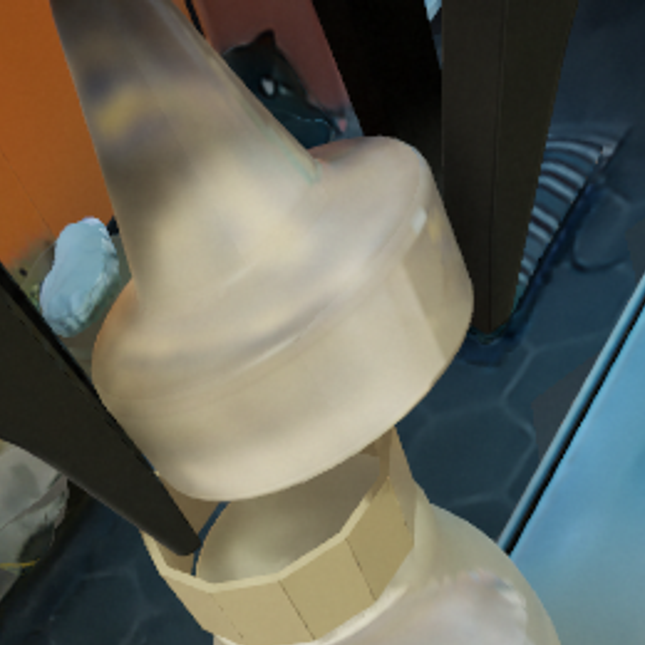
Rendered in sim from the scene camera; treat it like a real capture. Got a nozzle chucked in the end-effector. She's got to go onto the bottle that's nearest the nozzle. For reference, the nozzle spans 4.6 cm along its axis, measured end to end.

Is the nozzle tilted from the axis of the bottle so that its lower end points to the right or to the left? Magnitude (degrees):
right, 1 degree
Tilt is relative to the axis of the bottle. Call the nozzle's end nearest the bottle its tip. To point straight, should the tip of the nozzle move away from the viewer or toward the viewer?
away
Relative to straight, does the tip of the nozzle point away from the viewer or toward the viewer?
toward
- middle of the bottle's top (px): [259, 477]
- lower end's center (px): [307, 382]
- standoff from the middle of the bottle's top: 10.9 mm
